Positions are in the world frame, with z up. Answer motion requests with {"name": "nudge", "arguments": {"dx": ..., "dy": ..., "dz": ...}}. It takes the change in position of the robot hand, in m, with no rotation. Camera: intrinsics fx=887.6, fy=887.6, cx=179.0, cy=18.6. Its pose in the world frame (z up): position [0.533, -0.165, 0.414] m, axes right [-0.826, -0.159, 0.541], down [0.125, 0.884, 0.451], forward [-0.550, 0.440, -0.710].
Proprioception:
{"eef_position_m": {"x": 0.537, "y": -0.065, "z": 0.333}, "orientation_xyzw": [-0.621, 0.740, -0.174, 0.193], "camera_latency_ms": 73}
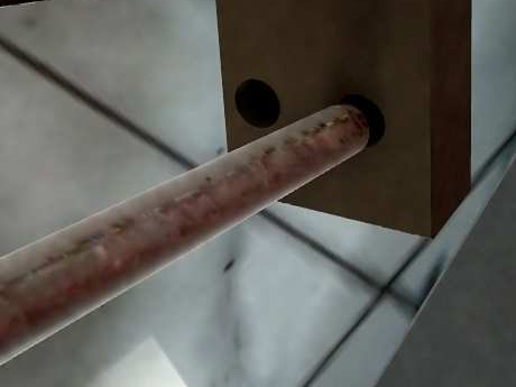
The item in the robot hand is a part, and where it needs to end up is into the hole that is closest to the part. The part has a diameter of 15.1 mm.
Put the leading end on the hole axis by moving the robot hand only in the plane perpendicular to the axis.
{"name": "nudge", "arguments": {"dx": -0.001, "dy": -0.003, "dz": 0.002}}
